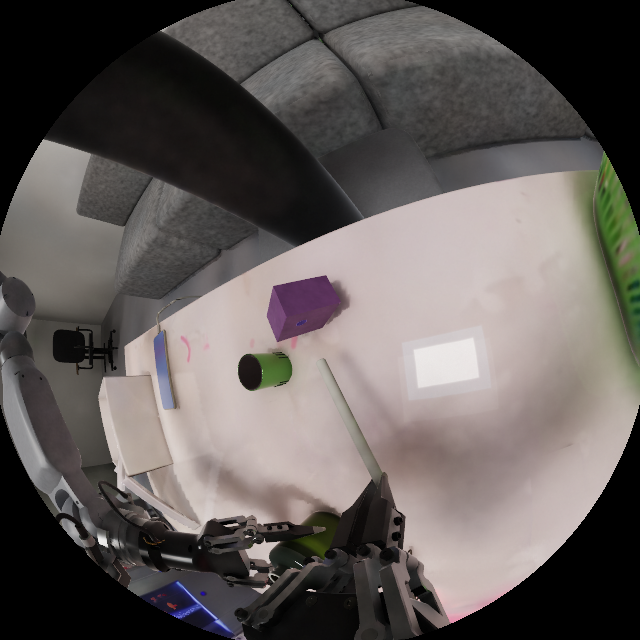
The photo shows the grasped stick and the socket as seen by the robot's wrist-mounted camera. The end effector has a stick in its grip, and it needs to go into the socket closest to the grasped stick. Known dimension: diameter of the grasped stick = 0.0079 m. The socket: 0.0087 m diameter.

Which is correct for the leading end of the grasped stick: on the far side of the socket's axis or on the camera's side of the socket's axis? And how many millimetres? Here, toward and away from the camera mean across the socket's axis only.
Can't tell exactly from this view: somewhere between 9.0 mm to the camera's side and 1.0 mm to the far side. A closer look or another angle would help.
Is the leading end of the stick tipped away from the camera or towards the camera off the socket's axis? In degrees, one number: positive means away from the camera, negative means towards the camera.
11
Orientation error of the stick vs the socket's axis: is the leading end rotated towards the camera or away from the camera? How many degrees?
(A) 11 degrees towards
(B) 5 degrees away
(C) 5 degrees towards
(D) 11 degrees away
D
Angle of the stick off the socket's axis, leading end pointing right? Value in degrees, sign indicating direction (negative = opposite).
0
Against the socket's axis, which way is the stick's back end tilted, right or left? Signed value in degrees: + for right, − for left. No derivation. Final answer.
0
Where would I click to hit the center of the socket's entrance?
(301, 322)
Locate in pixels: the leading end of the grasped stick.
(320, 360)
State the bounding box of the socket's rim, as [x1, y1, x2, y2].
[296, 319, 306, 325]
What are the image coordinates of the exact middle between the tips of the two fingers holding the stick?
(380, 474)
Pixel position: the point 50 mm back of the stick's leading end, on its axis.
(350, 421)
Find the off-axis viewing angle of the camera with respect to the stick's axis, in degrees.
70 degrees
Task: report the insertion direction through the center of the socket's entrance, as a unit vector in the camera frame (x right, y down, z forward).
[-0.42, -0.85, 0.32]
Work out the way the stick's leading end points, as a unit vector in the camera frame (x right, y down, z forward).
[-0.40, -0.77, 0.49]
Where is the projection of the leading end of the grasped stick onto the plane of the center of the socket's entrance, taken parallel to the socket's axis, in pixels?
(301, 321)
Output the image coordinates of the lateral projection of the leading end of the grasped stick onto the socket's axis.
(319, 361)
